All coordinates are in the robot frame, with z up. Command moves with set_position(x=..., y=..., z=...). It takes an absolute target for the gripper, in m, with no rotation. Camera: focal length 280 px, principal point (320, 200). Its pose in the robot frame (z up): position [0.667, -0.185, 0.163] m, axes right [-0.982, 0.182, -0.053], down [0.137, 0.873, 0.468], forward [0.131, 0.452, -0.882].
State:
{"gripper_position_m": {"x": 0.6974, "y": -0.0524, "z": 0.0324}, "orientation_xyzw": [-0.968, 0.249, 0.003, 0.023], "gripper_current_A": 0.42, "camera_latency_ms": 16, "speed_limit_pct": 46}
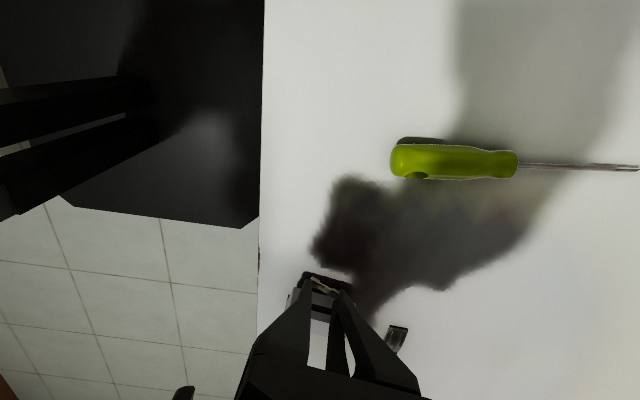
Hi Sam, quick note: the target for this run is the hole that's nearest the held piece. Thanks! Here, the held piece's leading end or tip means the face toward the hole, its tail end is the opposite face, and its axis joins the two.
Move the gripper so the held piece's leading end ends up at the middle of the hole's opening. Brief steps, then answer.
Now at {"x": 0.6974, "y": -0.0524, "z": 0.0324}
Move by {"x": 0.0055, "y": 0.0204, "z": -0.0038}
x: 0.6974 + 0.0055 = 0.7029
y: -0.0524 + 0.0204 = -0.0320
z: 0.0324 - 0.0038 = 0.0286
Final answer: set_position(x=0.7029, y=-0.0320, z=0.0286)
